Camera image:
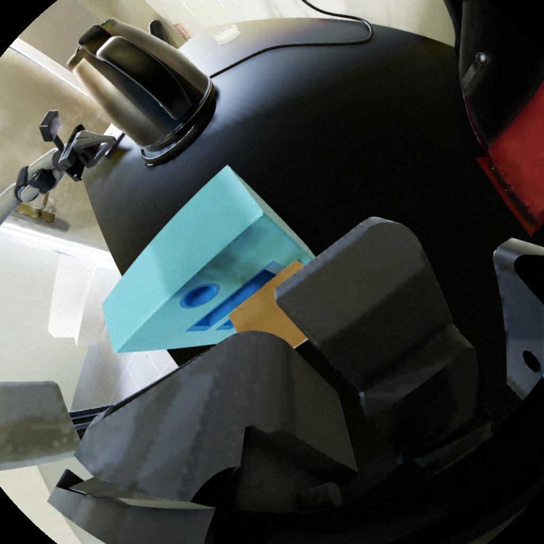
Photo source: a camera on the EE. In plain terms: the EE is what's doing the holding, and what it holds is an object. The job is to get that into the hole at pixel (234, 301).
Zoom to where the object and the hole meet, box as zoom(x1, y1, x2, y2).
zoom(160, 190, 400, 430)
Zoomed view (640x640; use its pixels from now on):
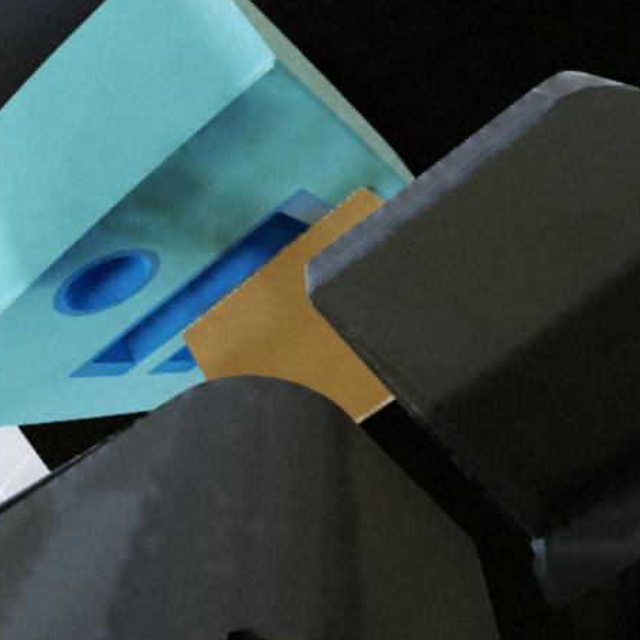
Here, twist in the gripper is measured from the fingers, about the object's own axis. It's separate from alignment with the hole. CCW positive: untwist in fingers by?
-2.3°
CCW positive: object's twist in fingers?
+2.3°
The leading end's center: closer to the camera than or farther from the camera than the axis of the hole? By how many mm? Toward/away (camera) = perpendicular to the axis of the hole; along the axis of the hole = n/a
farther, 2 mm
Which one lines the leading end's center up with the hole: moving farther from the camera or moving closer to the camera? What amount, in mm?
closer, 2 mm
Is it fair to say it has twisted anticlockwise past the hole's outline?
Yes
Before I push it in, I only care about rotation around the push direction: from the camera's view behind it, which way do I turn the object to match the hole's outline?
Clockwise
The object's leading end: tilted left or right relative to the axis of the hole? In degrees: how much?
left, 0.5°
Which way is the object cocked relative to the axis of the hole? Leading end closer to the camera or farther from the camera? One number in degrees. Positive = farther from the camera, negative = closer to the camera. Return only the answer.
0.2
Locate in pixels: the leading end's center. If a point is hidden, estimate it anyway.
[279, 266]
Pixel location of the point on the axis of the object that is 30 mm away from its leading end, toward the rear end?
[361, 394]
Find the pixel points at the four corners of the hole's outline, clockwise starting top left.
[89, 363], [278, 211], [311, 225], [135, 362]
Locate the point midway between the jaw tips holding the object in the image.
[312, 344]
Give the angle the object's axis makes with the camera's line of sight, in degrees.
70.9°
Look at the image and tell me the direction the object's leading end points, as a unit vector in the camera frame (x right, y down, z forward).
[-0.52, -0.77, 0.37]
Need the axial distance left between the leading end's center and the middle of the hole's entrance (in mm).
3 mm
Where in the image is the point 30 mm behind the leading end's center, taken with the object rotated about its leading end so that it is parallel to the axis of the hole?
[359, 394]
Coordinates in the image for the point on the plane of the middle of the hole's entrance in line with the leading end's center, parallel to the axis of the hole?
[273, 256]
